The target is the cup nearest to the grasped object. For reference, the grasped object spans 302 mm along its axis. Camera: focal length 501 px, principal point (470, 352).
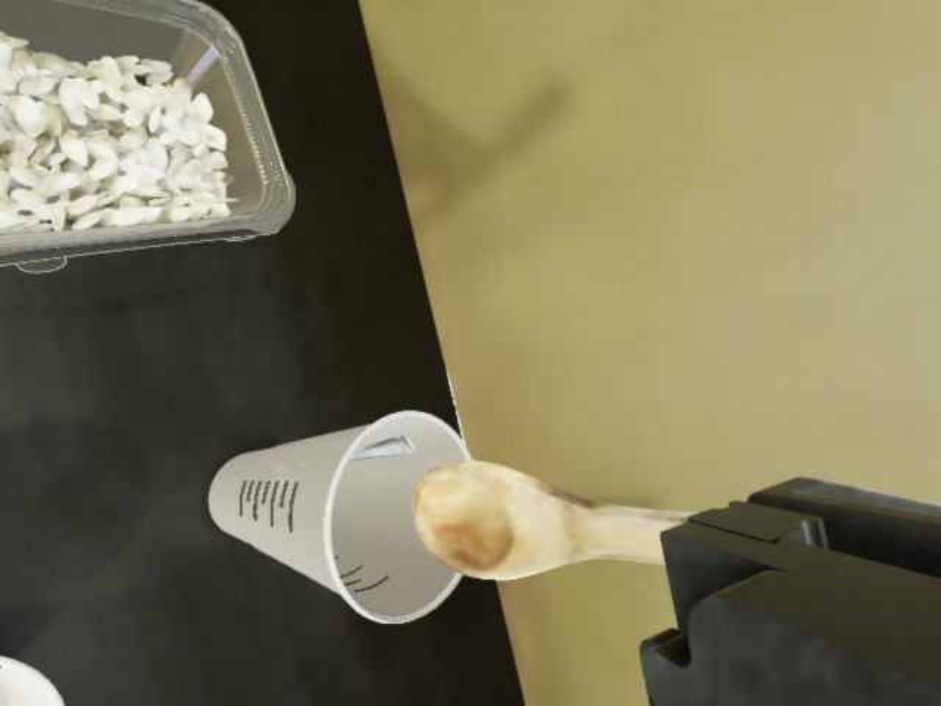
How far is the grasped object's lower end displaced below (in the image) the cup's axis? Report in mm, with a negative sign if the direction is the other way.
1

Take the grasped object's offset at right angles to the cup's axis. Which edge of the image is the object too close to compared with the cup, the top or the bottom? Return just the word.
bottom

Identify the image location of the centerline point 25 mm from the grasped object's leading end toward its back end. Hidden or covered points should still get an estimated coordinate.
(451, 519)

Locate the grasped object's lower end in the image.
(418, 515)

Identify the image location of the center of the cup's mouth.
(414, 512)

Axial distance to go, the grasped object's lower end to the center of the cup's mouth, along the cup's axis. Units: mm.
11 mm

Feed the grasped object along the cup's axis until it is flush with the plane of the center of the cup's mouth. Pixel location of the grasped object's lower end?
(402, 513)

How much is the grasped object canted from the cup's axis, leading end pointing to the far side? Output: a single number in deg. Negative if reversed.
9.0

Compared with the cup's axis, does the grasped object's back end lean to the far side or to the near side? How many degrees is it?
near side, 9.0 deg

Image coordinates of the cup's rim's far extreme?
(477, 520)

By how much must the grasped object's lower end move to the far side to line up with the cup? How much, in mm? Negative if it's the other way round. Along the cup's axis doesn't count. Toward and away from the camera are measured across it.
8

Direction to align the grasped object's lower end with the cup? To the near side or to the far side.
far side
